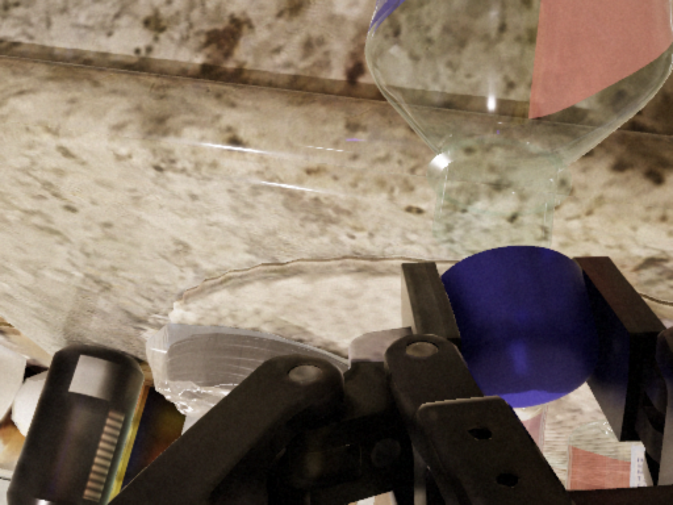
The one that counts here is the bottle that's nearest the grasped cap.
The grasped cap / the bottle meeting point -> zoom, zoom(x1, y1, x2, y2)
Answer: zoom(343, 160, 673, 490)
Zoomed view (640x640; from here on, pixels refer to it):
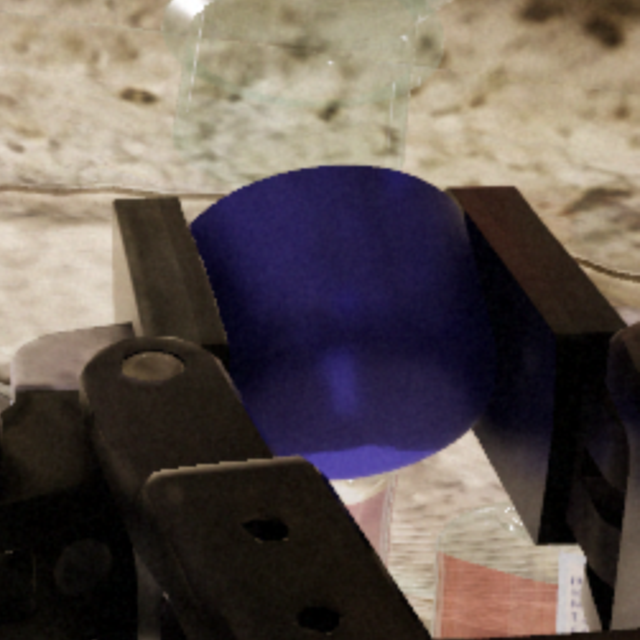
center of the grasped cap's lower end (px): (316, 257)
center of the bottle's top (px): (286, 149)
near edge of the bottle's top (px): (291, 94)
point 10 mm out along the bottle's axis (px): (276, 231)
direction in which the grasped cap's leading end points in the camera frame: [-0.02, -0.76, 0.64]
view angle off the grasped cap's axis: 54.0°
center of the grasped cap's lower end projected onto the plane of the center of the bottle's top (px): (328, 150)
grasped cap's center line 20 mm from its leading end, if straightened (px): (296, 438)
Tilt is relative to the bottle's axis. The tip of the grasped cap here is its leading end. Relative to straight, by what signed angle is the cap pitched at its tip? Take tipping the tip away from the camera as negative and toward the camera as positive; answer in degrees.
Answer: -14.9°
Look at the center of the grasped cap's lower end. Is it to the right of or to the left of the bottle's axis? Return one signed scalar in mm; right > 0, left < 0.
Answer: 5
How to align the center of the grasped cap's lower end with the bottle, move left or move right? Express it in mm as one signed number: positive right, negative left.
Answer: -5
